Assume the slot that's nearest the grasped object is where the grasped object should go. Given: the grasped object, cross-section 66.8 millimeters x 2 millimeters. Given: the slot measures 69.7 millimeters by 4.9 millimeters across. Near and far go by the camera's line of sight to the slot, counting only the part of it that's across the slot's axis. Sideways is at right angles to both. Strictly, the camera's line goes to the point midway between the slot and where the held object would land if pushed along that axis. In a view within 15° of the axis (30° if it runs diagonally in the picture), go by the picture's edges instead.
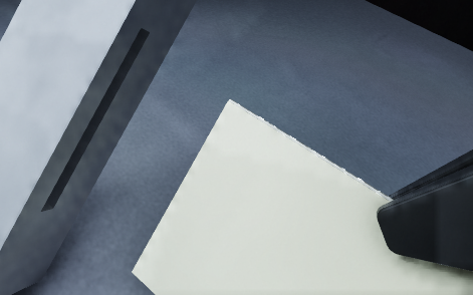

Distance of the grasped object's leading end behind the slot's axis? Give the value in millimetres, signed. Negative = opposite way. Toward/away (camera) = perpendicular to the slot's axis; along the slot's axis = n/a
+11.2
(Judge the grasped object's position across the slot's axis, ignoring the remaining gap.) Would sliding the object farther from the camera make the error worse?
Yes
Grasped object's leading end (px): (180, 186)
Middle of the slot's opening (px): (95, 121)
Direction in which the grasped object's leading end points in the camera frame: [-0.81, -0.49, 0.32]
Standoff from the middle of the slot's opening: 33.7 mm
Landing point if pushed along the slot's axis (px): (111, 132)
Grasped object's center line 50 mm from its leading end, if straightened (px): (313, 288)
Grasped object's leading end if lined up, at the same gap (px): (170, 180)
